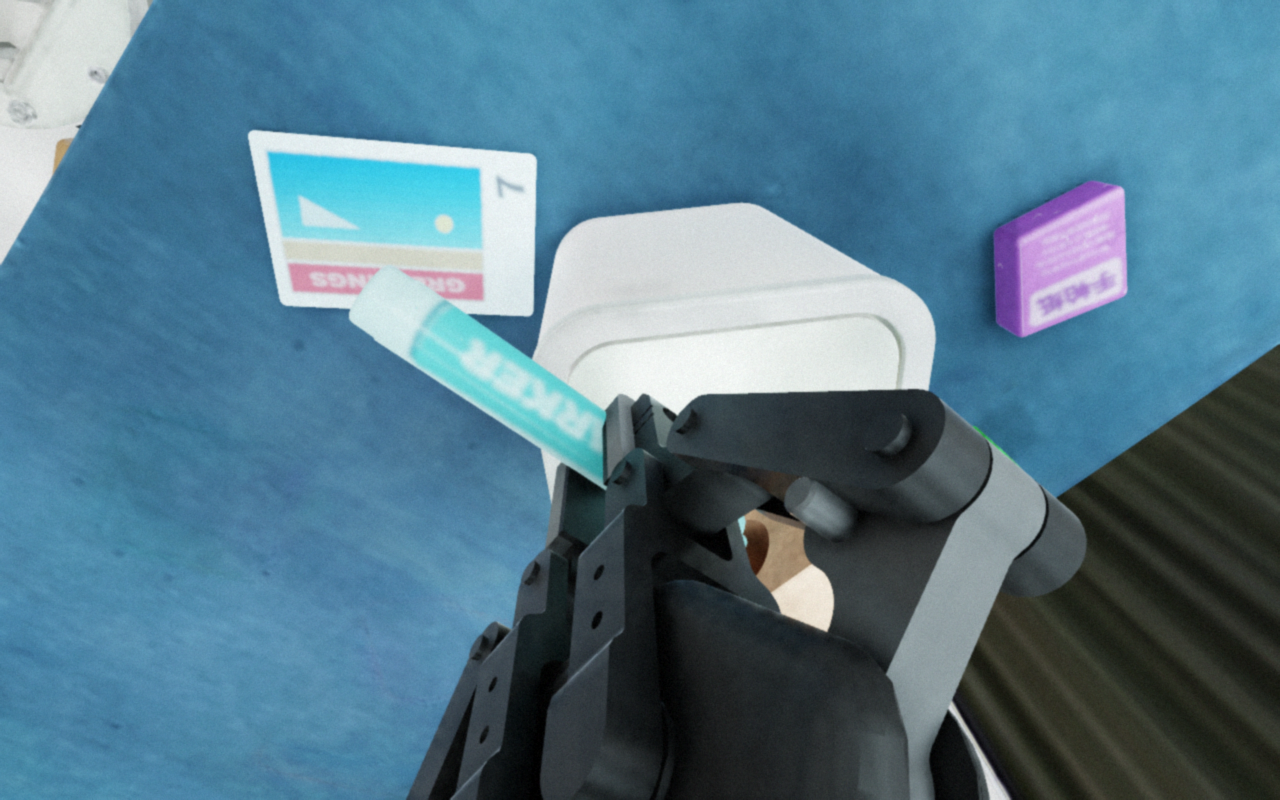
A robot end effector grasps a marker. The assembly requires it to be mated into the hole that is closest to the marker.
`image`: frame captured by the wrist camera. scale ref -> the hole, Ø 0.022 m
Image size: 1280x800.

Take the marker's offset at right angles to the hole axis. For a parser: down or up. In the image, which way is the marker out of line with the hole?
up

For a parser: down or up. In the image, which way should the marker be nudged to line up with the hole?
down

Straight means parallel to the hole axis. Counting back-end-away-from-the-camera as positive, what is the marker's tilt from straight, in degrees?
5 degrees

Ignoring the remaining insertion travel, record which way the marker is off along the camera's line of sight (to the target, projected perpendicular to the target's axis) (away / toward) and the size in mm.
Toward, 1.8 mm

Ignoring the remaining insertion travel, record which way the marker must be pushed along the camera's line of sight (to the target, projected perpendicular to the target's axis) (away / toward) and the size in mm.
Away, 1.8 mm

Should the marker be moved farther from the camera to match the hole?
Yes
